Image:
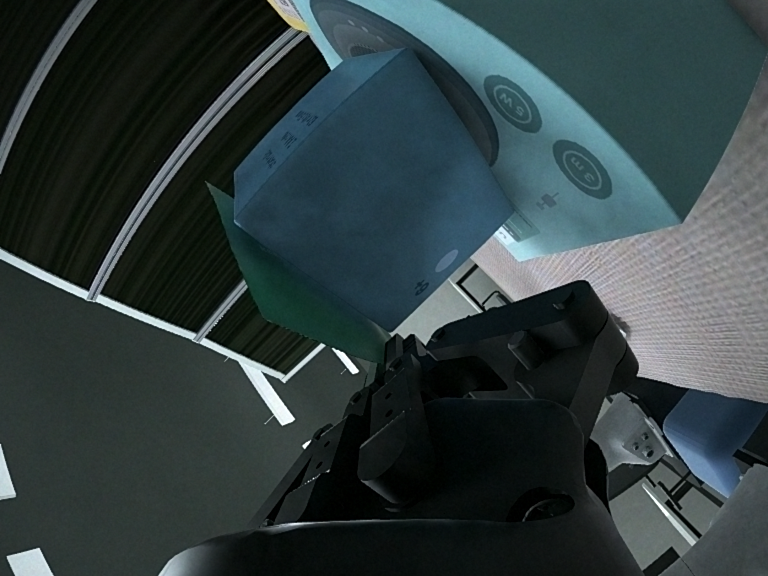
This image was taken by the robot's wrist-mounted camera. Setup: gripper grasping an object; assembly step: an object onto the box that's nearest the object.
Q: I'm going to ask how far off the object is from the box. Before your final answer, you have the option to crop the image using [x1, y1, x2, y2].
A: [130, 150, 540, 560]
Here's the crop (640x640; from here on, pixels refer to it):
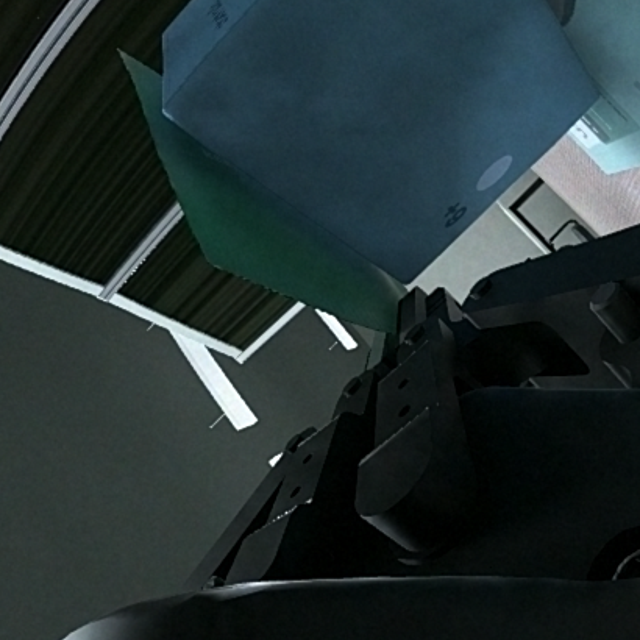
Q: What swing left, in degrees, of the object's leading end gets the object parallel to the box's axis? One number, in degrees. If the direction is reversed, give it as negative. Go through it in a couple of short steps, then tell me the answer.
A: Leading end at [298, 202]
10 mm back along its center line: [274, 227]
If it were straight, that would be at [274, 227]
The difference has a component of 0.1 px right
At about 3.55 px/mm, that's 0.1 / 3.55 = 0.0 mm
Its back end leans asin(0.0 / 10) = 0° that way
Answer: 0
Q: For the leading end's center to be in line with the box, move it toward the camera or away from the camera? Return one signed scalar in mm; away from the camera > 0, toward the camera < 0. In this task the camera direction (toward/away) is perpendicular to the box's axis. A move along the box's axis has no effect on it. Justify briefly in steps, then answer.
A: Leading end at [298, 202], box at [274, 156]
Gap along the axis ≈ 3.0 mm
Pushed straight on, it lands at [305, 194]
Its miss has a component of 6.4 px toward the camera
Scale that way ≈ 0.73 px/mm
Offset = 6.4 / 0.73 = 8.8 mm
Answer: 8.8
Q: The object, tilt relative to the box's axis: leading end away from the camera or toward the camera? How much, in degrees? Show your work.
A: Leading end at [298, 202]
10 mm back along its center line: [274, 227]
If it were straight, that would be at [274, 227]
The difference has a component of 0.0 px toward the camera
At about 1.05 px/mm, that's 0.0 / 1.05 = 0.0 mm
Its back end leans asin(0.0 / 10) = 0° that way
Answer: 0°
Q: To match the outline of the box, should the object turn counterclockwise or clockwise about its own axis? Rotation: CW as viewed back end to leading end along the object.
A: Counterclockwise
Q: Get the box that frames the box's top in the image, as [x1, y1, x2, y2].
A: [158, 35, 408, 290]
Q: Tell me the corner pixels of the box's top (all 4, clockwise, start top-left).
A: [158, 35], [335, 177], [408, 290], [159, 116]
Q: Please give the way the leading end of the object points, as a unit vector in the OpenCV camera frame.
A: [0.70, -0.70, -0.12]
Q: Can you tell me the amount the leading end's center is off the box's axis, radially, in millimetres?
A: 16.6 mm
